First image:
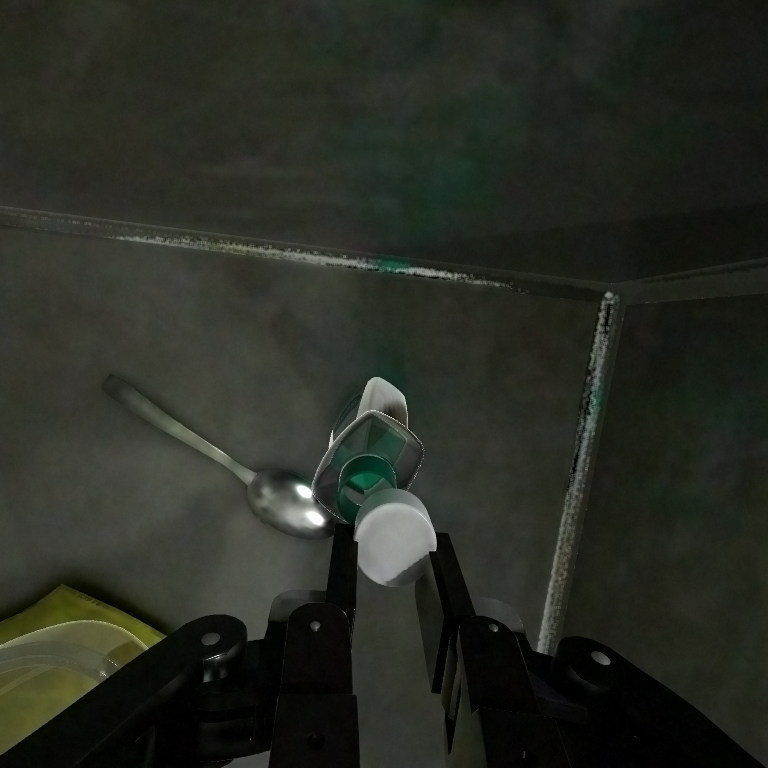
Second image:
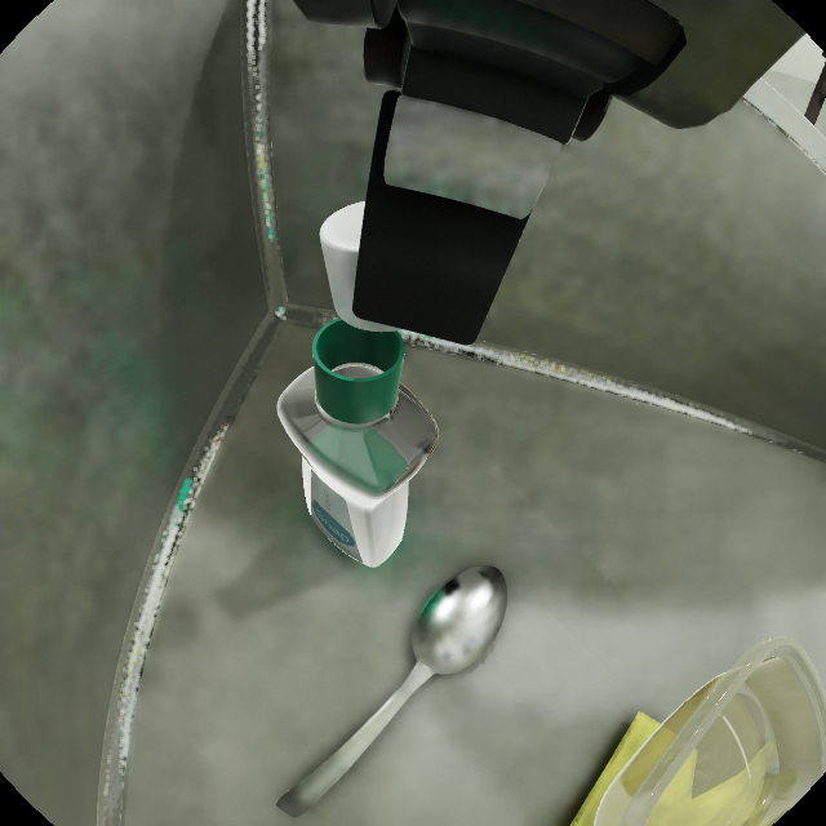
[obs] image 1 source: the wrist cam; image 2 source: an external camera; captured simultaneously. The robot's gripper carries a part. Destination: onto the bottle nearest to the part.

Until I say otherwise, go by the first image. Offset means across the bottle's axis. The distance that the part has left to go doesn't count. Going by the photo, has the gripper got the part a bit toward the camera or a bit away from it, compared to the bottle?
A bit away from the camera, 5.3 mm.

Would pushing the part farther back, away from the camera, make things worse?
Yes

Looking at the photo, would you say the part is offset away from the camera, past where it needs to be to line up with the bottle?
Yes

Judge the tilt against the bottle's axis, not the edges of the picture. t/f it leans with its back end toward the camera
true

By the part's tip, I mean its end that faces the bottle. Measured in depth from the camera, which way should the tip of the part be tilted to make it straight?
Toward the camera

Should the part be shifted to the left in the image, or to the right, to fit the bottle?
It should be shifted to the left.
